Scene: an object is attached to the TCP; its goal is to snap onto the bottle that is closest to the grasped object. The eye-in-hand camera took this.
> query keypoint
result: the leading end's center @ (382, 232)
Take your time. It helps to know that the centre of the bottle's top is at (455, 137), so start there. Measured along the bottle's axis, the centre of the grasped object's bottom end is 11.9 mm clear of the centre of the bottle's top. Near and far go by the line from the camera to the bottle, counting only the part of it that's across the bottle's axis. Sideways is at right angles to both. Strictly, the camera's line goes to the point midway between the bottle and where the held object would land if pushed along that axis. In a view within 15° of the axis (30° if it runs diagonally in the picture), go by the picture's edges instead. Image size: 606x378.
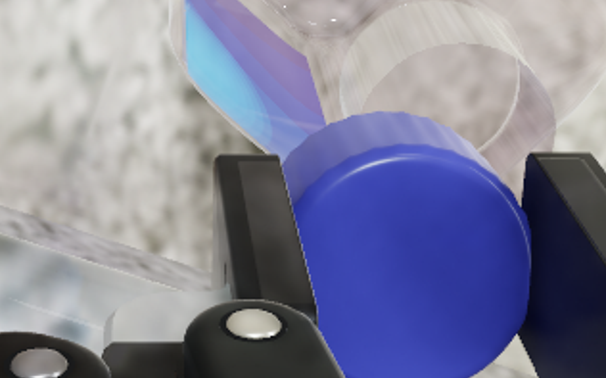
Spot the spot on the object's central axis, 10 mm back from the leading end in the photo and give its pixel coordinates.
(396, 258)

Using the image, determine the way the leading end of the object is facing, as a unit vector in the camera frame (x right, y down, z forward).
[0.01, -0.19, 0.98]

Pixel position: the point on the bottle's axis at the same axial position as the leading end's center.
(473, 172)

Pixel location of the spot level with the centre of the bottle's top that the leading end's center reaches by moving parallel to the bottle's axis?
(369, 195)

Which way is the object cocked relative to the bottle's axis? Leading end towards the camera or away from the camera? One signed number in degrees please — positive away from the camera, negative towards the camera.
6

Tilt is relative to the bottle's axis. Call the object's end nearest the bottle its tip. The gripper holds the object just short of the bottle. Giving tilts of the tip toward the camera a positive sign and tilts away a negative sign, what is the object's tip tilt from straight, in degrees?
-6°

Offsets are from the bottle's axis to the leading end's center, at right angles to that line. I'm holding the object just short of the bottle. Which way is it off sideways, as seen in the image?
Left.

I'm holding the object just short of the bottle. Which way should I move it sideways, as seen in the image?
Right.

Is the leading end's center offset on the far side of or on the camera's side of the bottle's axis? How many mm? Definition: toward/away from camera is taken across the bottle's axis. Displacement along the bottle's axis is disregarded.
3.1 mm to the far side

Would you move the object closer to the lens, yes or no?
Yes
